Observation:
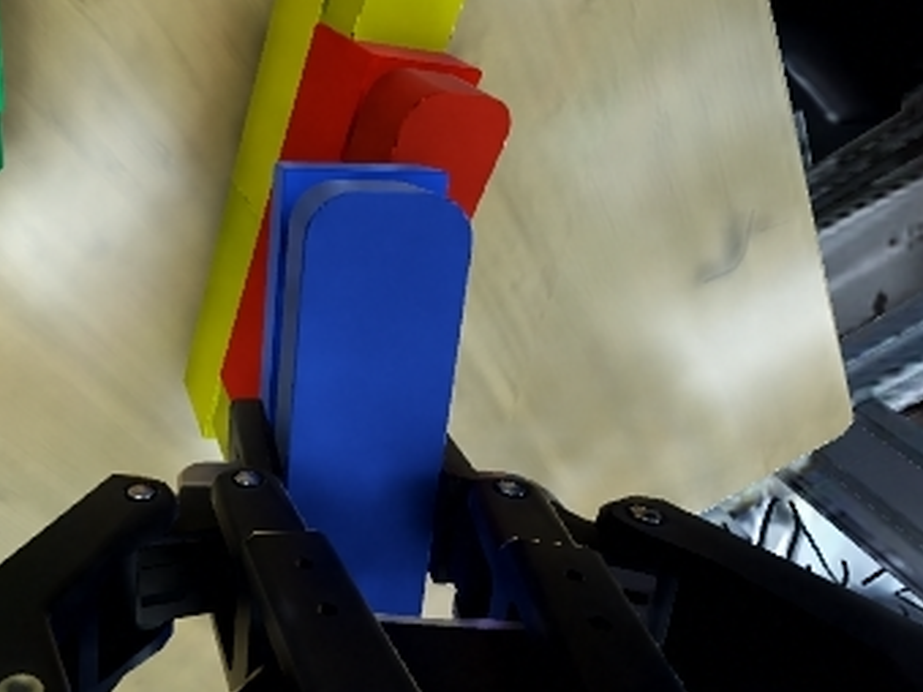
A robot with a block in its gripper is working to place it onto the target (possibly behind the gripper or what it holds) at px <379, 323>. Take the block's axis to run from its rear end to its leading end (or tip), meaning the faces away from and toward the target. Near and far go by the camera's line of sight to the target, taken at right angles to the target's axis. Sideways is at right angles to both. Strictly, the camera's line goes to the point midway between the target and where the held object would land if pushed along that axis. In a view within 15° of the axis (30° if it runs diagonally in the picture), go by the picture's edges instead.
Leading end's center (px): (323, 433)
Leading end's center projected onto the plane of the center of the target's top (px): (285, 364)
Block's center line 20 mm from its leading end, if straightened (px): (357, 496)
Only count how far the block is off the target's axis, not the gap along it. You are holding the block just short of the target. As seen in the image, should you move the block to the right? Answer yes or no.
Yes
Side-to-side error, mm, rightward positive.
-26.7 mm
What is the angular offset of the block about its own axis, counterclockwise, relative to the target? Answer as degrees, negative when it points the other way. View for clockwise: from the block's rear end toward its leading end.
8
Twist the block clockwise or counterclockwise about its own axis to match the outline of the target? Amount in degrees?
8° clockwise
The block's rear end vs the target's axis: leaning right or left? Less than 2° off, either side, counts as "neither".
neither
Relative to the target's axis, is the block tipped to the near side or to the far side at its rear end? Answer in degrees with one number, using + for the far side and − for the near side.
-22
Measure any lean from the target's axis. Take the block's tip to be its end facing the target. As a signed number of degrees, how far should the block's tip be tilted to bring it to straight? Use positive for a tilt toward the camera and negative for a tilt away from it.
+22°
